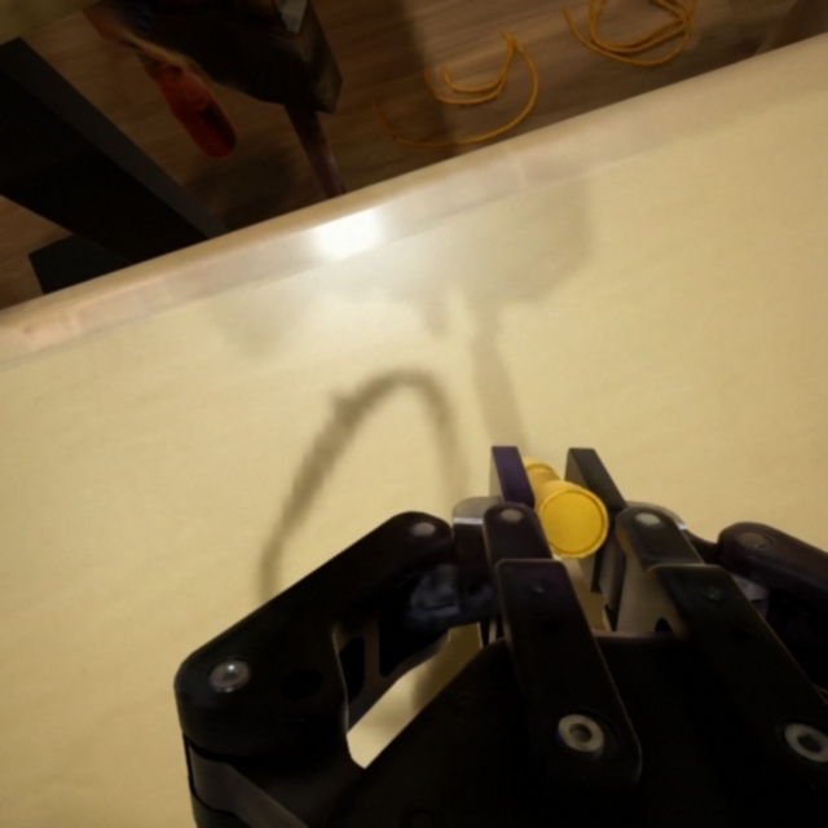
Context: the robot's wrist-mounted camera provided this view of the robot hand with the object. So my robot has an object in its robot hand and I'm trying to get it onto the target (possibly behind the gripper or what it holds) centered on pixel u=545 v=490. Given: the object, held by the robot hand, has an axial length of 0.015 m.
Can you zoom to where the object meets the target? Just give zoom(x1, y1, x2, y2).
zoom(460, 420, 630, 590)
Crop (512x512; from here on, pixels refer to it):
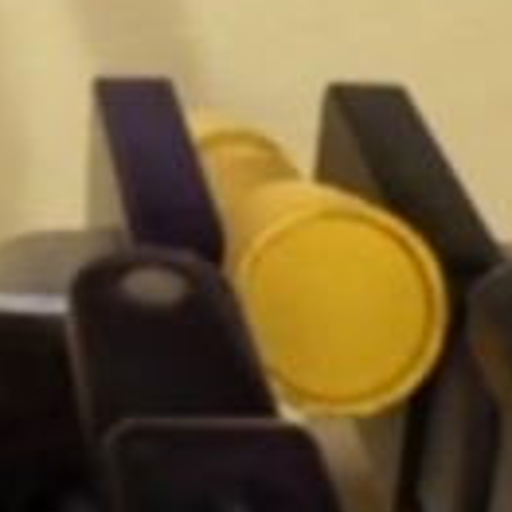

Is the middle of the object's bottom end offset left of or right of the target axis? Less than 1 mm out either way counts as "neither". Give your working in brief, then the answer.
Leading end at [294, 277], target at [256, 211]
Gap along the axis ≈ 39.9 mm
Pushed straight on, it lands at [212, 217]
Its miss has a component of 44.2 px left
Scale that way ≈ 9.99 px/mm
Offset = 44.2 / 9.99 = 4.4 mm
=> left
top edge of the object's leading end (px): [294, 180]
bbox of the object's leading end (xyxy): [196, 180, 393, 375]
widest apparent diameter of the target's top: 116 px
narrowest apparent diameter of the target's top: 113 px
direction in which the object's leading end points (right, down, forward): [0.04, 0.02, 1.00]
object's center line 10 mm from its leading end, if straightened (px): [323, 298]
